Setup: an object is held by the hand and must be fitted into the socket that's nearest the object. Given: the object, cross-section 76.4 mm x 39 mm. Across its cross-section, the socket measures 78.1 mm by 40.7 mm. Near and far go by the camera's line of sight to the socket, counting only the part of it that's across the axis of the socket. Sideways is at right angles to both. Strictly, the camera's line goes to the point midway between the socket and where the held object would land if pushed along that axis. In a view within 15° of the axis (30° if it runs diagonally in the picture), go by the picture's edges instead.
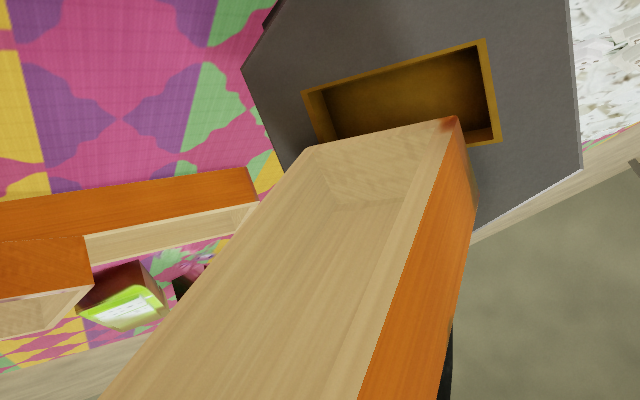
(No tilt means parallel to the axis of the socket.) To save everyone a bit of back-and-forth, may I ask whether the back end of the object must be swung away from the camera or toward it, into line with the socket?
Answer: Toward
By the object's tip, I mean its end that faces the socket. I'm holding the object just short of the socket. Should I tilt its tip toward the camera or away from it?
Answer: Away from the camera.
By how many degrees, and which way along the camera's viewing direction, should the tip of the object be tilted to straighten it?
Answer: 7.2° away from the camera
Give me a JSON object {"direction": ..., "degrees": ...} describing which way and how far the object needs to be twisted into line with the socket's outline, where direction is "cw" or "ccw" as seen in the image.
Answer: {"direction": "cw", "degrees": 2.2}
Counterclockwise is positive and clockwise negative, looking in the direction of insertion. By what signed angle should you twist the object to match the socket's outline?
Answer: -2.2°
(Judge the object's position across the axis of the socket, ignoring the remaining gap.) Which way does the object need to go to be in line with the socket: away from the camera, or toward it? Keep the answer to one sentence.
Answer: It needs to go toward the camera.
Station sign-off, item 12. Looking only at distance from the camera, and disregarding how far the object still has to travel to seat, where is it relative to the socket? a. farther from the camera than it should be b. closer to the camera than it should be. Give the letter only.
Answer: a
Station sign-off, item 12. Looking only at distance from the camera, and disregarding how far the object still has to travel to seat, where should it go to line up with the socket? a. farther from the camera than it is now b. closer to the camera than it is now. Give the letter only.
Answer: b
